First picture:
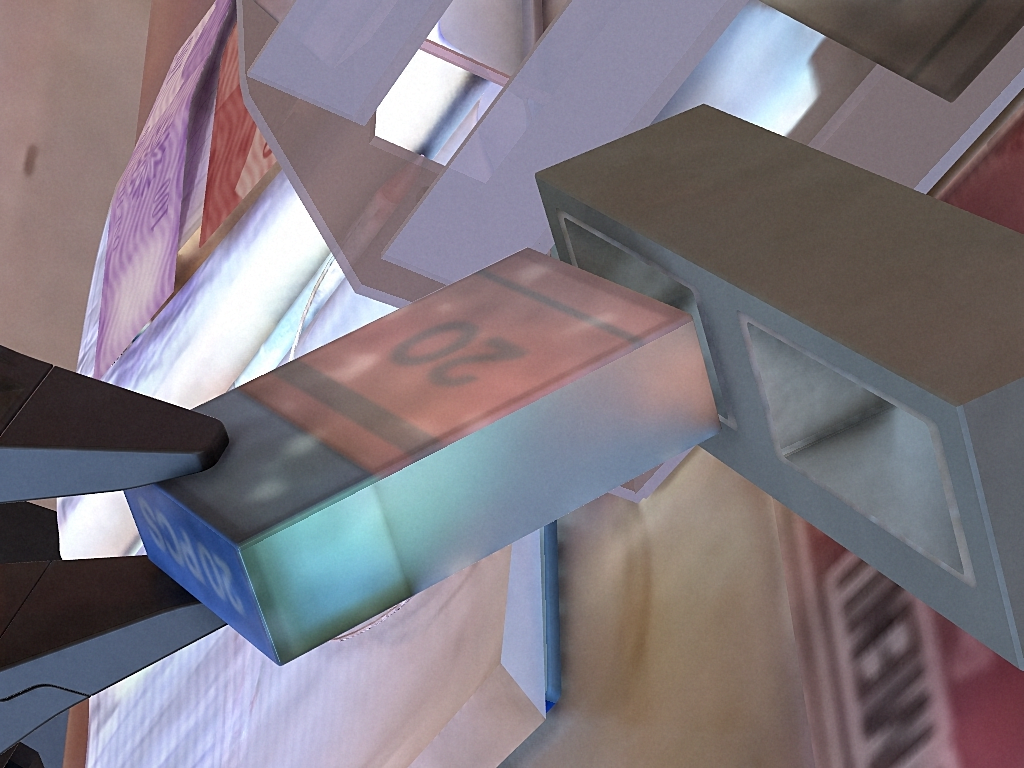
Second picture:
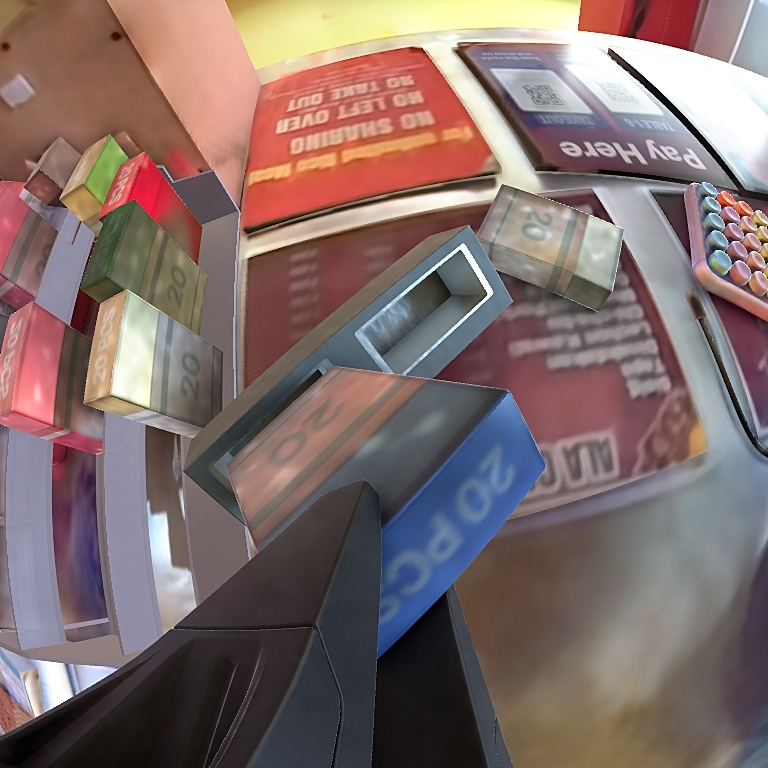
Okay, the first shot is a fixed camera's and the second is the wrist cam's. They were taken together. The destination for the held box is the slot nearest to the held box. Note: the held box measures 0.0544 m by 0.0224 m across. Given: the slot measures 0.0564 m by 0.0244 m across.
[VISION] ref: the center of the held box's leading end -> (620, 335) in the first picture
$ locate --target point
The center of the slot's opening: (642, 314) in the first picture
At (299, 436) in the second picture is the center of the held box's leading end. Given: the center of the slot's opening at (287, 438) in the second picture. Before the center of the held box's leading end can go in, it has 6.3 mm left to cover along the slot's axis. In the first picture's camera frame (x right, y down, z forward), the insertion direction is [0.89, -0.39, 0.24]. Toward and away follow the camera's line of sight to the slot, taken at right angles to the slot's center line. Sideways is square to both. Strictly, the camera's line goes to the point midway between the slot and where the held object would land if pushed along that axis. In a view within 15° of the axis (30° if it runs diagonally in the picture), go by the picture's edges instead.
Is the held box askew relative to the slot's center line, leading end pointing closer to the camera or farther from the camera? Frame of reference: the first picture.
Farther
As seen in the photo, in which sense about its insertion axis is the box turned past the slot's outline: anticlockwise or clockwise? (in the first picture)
clockwise
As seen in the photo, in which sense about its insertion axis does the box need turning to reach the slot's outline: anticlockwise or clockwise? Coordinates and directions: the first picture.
anticlockwise
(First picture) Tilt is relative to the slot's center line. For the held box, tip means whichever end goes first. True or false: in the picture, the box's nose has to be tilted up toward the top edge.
False
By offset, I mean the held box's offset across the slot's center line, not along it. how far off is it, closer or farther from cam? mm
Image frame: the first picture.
closer, 4 mm
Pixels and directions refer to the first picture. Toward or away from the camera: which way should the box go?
Away from the camera
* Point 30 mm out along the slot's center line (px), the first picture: (489, 380)
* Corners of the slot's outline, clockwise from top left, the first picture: (562, 216), (692, 290), (729, 421), (598, 334)
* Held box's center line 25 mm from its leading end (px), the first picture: (500, 396)
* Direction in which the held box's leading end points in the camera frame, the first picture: [0.83, -0.42, 0.36]
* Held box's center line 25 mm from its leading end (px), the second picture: (322, 454)
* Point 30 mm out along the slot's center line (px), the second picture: (302, 469)
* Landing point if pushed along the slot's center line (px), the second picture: (296, 431)
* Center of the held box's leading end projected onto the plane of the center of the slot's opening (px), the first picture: (652, 321)
